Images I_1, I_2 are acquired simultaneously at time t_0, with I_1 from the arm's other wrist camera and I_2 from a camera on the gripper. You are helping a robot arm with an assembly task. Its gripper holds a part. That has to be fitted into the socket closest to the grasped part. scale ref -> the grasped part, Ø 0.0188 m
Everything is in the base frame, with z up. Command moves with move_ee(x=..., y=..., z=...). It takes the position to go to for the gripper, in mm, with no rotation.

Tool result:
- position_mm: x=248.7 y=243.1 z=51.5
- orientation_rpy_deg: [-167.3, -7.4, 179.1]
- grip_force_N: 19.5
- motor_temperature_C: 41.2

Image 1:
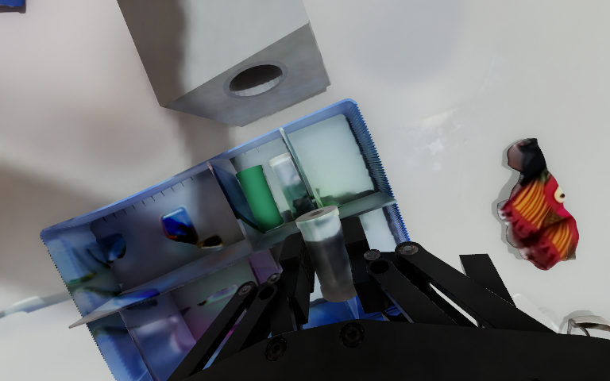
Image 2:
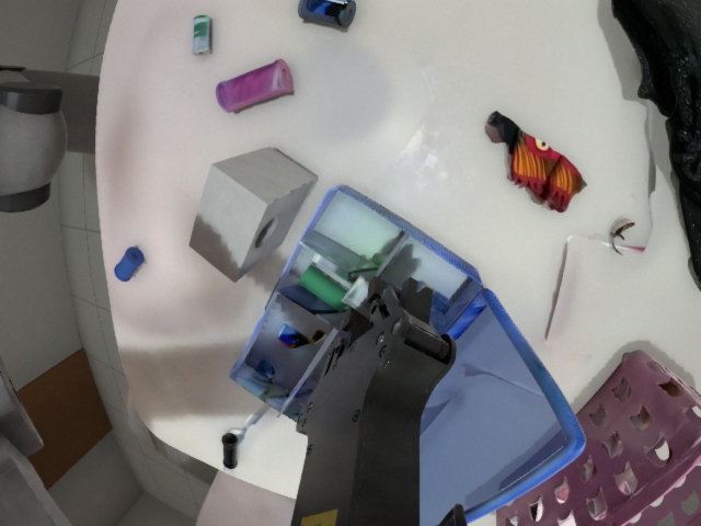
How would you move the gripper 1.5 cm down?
move_ee(x=248.7, y=243.1, z=36.5)
